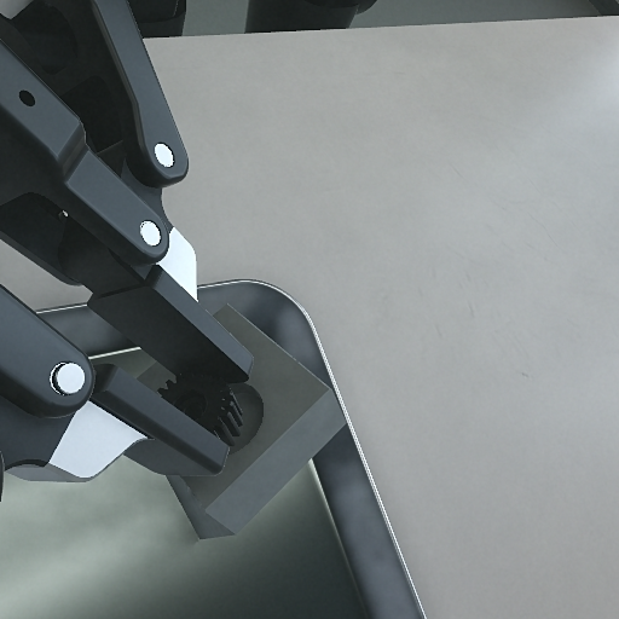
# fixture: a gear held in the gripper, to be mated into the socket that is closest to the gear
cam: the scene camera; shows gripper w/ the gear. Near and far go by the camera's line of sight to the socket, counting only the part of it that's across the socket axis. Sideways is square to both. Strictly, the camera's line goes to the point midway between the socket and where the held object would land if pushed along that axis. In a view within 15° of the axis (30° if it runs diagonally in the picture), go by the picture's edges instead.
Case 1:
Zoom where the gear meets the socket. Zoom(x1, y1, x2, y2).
zoom(110, 320, 360, 570)
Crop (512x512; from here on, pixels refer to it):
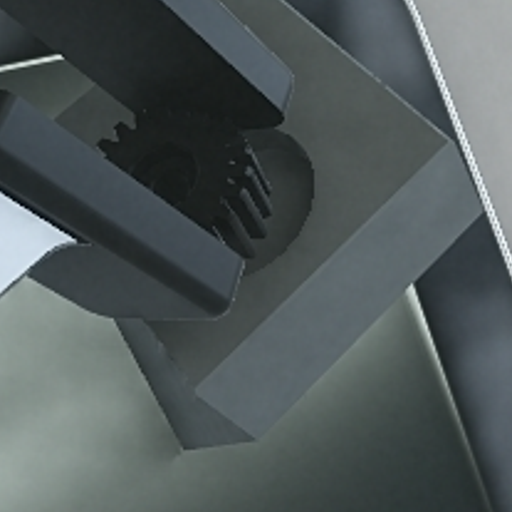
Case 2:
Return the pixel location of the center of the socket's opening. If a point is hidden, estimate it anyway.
[234, 199]
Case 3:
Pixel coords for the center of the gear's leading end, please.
[190, 219]
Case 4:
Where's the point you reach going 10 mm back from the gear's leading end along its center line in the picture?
[166, 183]
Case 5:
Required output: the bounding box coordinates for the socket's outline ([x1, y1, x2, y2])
[156, 126, 314, 281]
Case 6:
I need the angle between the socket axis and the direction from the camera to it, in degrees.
36.5
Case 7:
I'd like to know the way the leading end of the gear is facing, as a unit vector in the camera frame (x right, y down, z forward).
[0.12, 0.62, 0.77]
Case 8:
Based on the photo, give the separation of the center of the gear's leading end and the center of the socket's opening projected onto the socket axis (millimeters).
9
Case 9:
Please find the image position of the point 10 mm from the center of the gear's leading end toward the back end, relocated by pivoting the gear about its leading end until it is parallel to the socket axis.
[156, 183]
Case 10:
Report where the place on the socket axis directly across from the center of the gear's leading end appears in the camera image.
[209, 170]
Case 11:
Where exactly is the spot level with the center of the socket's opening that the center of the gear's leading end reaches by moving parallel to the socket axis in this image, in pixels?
[217, 247]
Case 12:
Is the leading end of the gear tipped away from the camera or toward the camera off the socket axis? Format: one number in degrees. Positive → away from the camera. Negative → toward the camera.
6.0
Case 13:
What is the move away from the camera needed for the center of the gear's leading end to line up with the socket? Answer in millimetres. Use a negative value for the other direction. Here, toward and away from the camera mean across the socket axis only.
4
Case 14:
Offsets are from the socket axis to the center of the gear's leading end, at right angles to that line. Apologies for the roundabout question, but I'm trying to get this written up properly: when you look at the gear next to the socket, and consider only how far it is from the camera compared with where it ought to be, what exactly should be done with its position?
Move it farther from the camera
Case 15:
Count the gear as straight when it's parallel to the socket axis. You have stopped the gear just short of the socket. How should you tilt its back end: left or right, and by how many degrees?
Left, 4.8°
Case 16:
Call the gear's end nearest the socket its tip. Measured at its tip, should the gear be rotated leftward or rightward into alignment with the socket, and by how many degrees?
Rightward, 4.8°
